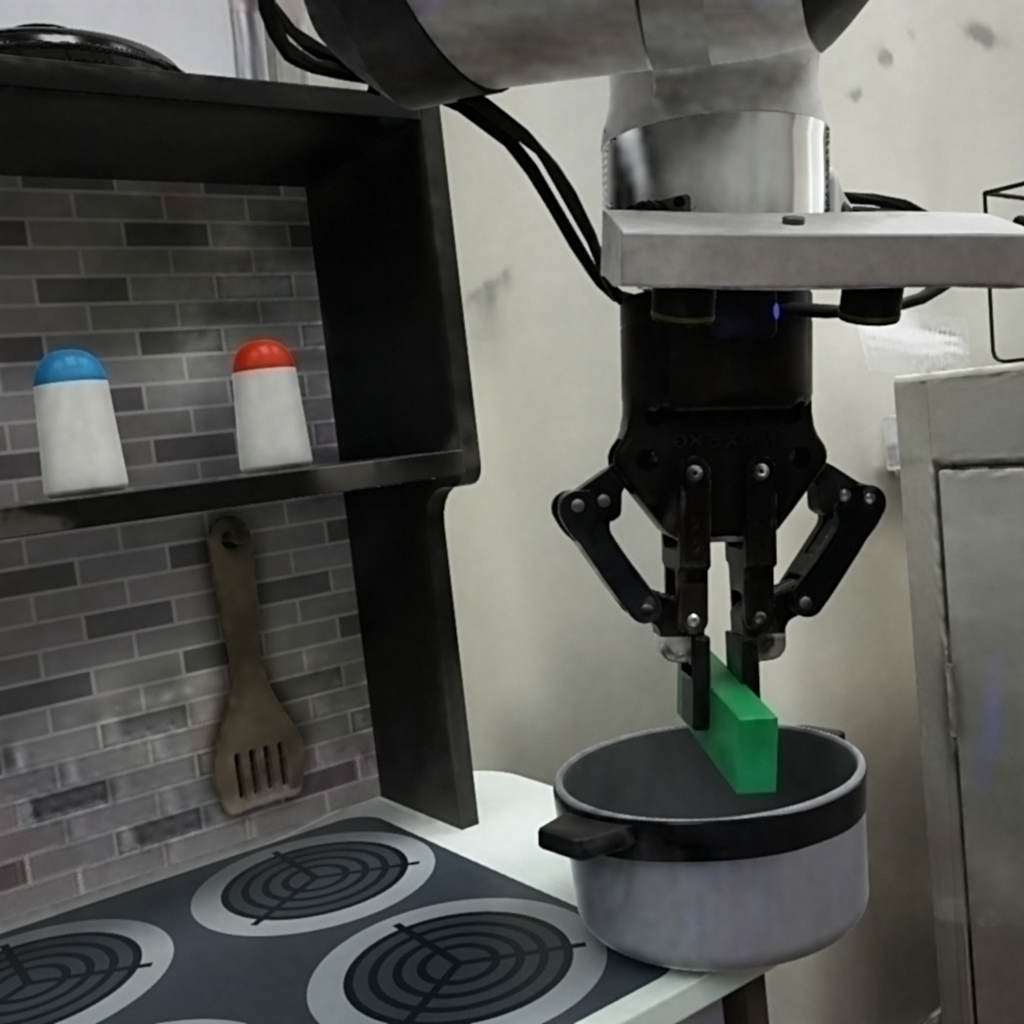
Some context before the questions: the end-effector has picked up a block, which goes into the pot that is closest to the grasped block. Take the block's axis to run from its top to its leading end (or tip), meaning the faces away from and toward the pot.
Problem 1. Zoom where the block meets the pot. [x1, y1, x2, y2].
[414, 414, 1024, 1024]
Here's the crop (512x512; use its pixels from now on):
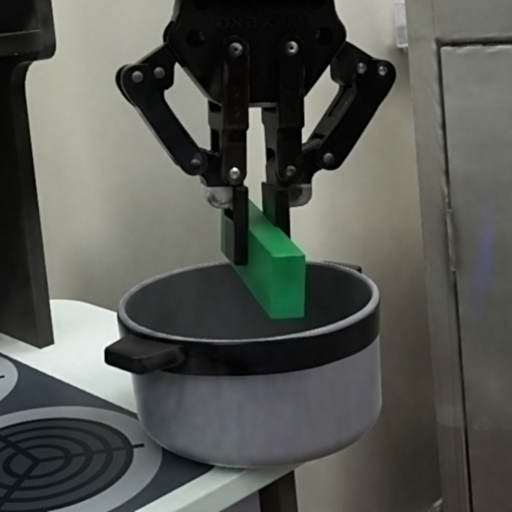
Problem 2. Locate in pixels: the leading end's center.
(258, 281)
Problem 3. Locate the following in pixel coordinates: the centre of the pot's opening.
(245, 294)
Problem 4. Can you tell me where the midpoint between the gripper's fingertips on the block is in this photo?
(257, 260)
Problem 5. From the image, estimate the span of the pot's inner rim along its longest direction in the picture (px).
248 px
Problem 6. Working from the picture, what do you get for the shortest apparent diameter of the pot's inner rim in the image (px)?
79 px
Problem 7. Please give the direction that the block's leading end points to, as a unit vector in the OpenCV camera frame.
[0.02, 0.99, 0.15]
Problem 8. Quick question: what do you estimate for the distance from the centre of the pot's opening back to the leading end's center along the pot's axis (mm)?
8.6 mm
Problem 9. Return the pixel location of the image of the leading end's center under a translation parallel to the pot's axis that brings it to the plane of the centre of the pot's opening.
(259, 298)
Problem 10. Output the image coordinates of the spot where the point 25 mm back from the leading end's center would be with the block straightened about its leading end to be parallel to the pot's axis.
(252, 229)
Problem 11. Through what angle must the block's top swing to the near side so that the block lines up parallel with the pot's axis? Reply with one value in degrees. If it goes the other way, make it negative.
-4
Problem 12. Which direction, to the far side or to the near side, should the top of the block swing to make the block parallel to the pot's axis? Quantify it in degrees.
far side, 4°
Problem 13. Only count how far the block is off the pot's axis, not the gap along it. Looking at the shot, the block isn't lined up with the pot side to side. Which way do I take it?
Left
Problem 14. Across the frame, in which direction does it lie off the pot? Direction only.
right
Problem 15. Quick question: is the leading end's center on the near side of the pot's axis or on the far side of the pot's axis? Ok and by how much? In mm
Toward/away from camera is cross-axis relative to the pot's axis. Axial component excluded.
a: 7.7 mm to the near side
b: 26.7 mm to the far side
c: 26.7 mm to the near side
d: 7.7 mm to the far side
a
